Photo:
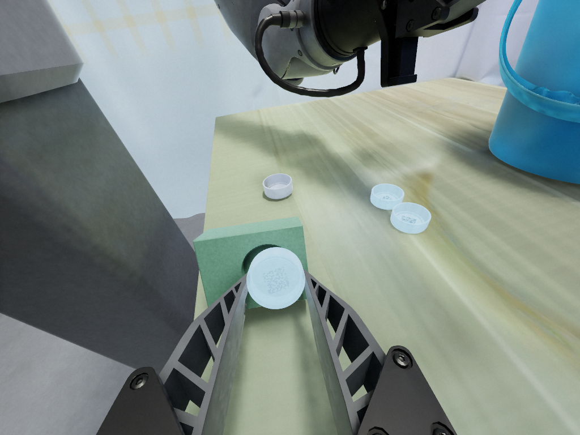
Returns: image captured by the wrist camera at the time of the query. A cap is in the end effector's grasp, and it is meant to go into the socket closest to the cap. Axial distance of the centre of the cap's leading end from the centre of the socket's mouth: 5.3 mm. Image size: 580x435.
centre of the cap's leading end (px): [276, 273]
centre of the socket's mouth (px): [268, 269]
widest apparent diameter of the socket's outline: 54 px
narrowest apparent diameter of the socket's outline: 50 px
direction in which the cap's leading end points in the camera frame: [-0.05, -0.12, 0.99]
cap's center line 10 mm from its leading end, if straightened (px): [276, 281]
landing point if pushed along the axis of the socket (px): [276, 269]

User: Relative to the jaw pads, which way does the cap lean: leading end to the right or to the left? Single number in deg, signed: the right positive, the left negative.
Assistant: 0
